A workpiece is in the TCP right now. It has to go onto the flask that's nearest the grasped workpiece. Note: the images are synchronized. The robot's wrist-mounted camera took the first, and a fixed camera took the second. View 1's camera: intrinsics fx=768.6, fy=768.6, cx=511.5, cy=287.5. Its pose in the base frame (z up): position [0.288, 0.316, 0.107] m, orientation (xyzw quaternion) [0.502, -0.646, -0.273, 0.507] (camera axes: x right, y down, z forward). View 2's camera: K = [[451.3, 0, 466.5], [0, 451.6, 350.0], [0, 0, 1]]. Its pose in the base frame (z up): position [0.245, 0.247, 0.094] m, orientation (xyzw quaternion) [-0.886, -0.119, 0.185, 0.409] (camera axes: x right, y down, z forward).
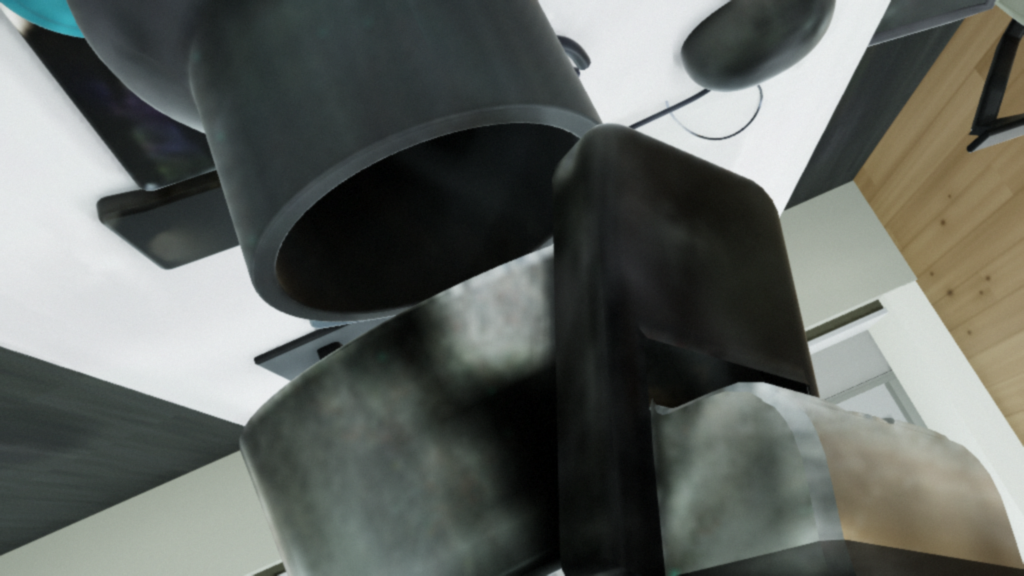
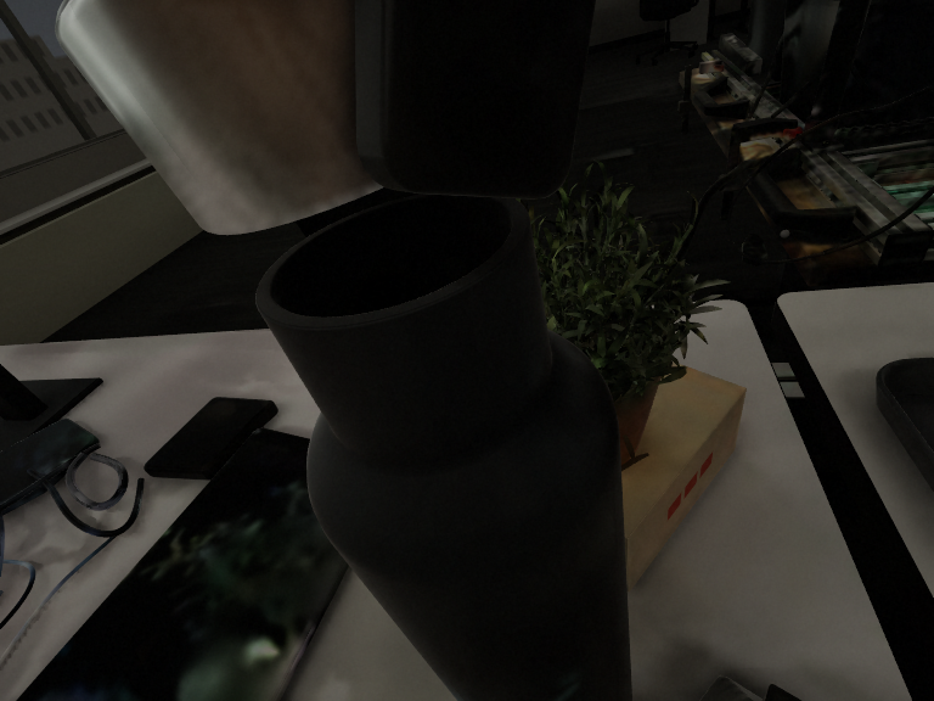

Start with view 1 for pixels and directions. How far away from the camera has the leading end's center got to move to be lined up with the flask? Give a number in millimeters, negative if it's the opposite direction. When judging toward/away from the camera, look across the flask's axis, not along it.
4

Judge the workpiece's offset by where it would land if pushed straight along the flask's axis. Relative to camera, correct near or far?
Far

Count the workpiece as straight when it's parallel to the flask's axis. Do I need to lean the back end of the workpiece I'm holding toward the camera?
Yes.

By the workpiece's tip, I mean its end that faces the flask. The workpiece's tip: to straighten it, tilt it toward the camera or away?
Away, by 6°.

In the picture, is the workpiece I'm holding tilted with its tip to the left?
Yes

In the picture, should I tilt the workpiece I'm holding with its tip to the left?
No

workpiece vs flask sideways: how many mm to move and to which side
1 mm, right
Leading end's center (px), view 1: (479, 343)
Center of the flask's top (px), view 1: (443, 232)
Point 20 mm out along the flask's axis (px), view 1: (502, 372)
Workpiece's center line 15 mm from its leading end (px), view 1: (536, 463)
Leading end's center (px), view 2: (378, 137)
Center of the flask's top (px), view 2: (390, 244)
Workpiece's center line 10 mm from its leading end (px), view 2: (344, 63)
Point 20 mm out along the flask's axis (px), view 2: (345, 120)
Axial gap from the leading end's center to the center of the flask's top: 17 mm
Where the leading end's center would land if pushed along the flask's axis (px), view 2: (411, 239)
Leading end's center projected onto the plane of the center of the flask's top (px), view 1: (429, 223)
